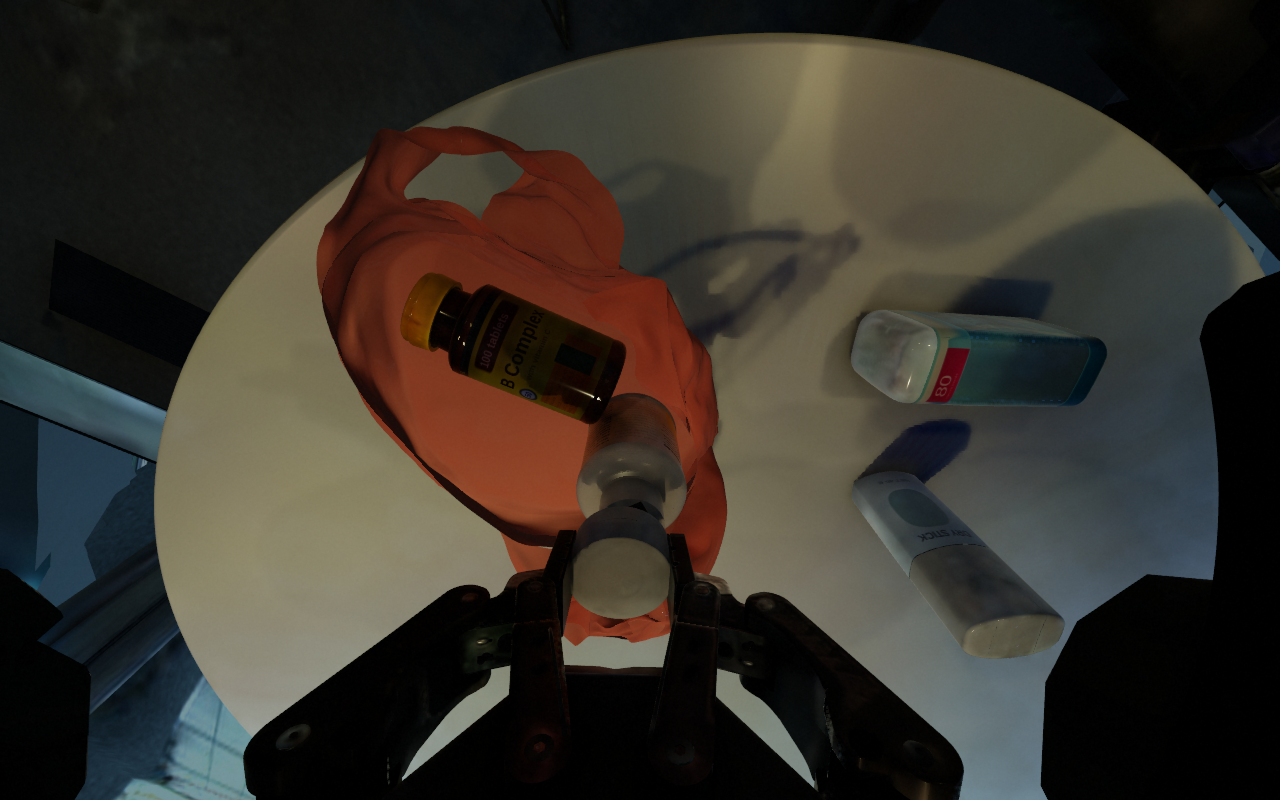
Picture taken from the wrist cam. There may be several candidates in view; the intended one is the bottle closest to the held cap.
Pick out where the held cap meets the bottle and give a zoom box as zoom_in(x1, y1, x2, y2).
zoom_in(520, 410, 730, 620)
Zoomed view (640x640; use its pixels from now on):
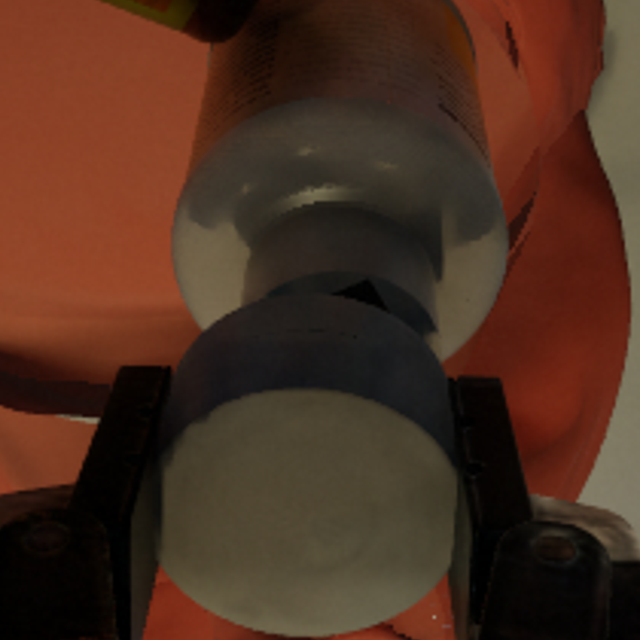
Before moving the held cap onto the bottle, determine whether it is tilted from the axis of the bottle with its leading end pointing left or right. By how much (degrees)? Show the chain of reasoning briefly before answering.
Leading end at (310, 412)
10 mm back along its center line: (307, 465)
If it were straight, that would be at (308, 468)
The difference has a component of 1.2 px left
At about 7.84 px/mm, that's 1.2 / 7.84 = 0.2 mm
Its back end leans asin(0.2 / 10) = 1° that way, so its leading end points right
Answer: 1° right
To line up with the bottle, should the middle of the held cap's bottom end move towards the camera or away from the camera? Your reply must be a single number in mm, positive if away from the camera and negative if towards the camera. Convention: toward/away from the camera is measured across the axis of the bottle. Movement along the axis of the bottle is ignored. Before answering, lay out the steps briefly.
Leading end at (310, 412), bottle at (338, 355)
Gap along the axis ≈ 20.3 mm
Pushed straight on, it lands at (313, 314)
Its miss has a component of 40.7 px towards the camera
Scale that way ≈ 5.33 px/mm
Offset = 40.7 / 5.33 = 7.6 mm
Answer: +7.6
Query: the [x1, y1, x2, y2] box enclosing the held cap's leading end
[168, 294, 451, 521]
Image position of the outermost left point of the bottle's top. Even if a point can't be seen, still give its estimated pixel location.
(234, 354)
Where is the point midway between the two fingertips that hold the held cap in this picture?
(308, 436)
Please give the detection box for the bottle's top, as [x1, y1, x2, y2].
[235, 271, 441, 434]
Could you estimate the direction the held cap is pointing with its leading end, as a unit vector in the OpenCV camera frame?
[0.00, -0.37, 0.93]
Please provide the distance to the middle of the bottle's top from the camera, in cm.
20.8 cm
